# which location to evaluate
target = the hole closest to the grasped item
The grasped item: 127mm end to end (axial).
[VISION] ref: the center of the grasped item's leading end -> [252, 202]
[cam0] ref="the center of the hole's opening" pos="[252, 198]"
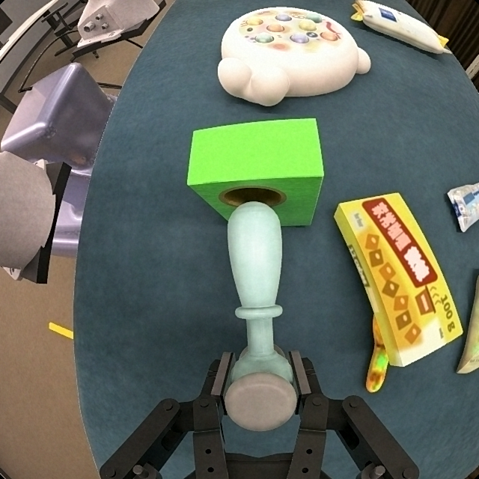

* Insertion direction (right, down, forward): [0.02, -0.98, 0.17]
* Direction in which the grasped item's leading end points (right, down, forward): [-0.05, -0.98, 0.20]
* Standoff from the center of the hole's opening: 2.7 mm
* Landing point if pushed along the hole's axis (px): [252, 198]
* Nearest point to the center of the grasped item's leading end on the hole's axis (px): [252, 202]
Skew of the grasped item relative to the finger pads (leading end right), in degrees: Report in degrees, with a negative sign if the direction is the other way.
-1
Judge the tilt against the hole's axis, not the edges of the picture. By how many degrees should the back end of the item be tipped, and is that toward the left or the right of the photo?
4°, toward the left.
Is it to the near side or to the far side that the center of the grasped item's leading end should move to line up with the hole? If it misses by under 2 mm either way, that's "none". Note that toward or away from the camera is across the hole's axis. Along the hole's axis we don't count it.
none
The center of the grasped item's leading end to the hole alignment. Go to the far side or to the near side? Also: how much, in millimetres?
Near side, 0.1 mm
